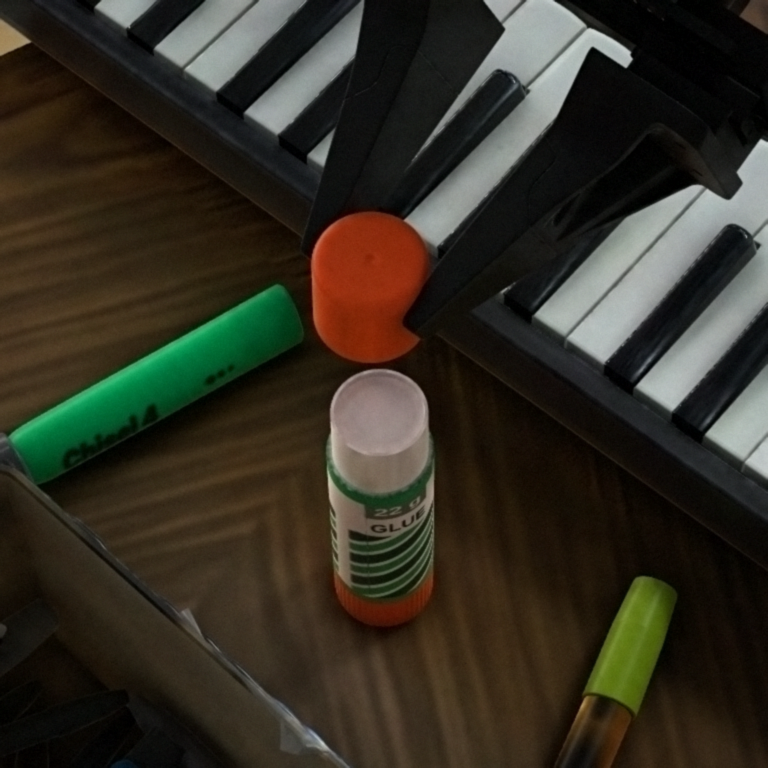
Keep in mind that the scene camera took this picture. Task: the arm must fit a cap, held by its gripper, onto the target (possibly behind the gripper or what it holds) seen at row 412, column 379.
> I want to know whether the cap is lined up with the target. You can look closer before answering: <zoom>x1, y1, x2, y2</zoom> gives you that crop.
<zoom>200, 210, 480, 490</zoom>
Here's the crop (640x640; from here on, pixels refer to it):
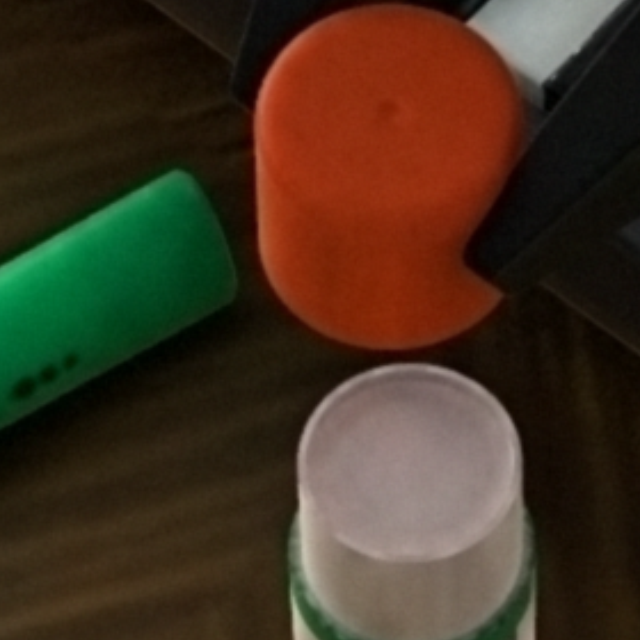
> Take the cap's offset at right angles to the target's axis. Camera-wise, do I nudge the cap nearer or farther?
nearer
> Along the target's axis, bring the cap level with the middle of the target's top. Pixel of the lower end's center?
[396, 402]
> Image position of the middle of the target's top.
[409, 462]
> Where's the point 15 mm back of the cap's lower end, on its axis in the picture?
[389, 156]
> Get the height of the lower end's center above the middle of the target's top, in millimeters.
34.5
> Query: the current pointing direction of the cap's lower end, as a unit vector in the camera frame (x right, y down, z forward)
[0.01, 0.48, 0.88]
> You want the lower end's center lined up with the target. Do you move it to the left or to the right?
Right
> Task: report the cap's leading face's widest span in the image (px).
265
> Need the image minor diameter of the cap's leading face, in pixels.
228
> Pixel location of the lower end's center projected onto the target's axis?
[405, 297]
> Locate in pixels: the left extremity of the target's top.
[296, 465]
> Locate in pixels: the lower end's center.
[391, 235]
